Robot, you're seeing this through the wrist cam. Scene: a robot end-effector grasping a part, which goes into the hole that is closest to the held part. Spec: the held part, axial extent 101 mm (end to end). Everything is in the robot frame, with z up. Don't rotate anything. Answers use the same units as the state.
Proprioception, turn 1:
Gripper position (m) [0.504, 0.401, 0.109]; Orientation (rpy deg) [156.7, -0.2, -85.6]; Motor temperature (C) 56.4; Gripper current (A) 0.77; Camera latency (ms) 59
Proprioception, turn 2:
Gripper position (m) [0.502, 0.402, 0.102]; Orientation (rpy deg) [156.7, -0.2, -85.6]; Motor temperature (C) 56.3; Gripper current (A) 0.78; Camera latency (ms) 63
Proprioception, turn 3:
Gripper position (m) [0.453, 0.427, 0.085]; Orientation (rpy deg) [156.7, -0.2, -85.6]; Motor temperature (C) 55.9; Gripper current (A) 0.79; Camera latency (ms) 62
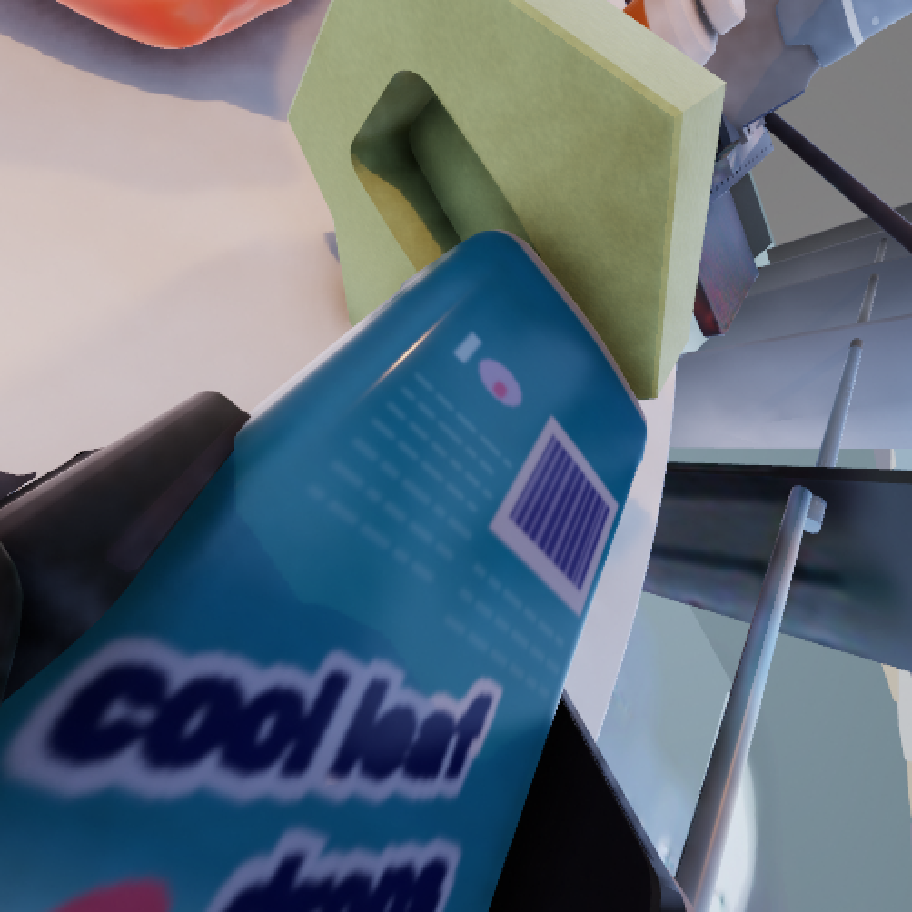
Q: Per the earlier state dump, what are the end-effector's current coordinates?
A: [0.453, 0.427, 0.085]
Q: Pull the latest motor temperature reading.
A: 55.9 C
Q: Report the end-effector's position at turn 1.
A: [0.504, 0.401, 0.109]
